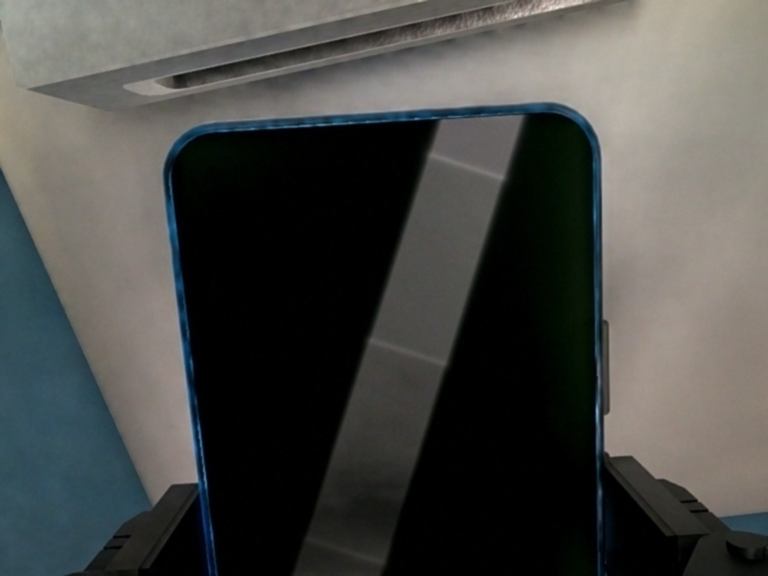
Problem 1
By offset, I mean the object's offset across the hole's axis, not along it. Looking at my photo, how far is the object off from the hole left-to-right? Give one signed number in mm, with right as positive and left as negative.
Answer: -2.1 mm
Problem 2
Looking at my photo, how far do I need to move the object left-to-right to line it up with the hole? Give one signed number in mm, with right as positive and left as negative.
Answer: +2.1 mm
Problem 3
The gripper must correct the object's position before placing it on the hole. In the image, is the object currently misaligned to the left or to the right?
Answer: To the left
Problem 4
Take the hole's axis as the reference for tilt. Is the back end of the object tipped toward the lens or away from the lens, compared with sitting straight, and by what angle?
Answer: Away from the lens, 3°
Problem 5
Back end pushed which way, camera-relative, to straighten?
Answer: Toward the camera.
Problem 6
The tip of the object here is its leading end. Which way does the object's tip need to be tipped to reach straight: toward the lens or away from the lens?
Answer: Away from the lens, by 3°.
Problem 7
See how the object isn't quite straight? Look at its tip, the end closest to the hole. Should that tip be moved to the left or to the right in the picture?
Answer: Left
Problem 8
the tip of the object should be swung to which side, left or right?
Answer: left
